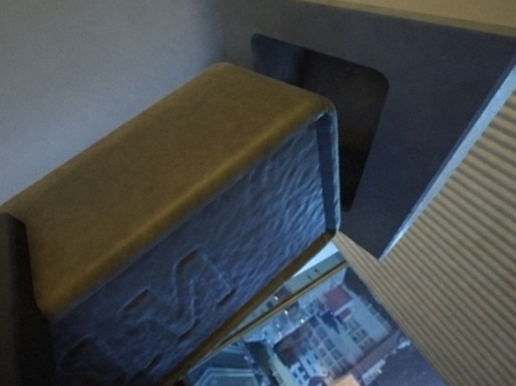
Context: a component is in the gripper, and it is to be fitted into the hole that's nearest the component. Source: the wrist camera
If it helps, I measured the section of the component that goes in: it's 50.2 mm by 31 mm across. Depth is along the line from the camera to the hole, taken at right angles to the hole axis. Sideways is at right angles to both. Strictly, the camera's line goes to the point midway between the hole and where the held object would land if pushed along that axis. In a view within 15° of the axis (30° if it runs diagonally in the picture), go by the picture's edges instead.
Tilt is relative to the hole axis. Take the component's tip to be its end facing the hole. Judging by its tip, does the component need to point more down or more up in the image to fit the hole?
up

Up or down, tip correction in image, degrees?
Up 3°

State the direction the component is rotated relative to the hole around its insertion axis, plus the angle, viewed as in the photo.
counterclockwise, 8°

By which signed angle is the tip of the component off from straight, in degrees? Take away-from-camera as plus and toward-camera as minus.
-2°

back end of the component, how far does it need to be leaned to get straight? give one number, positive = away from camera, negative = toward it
-2°
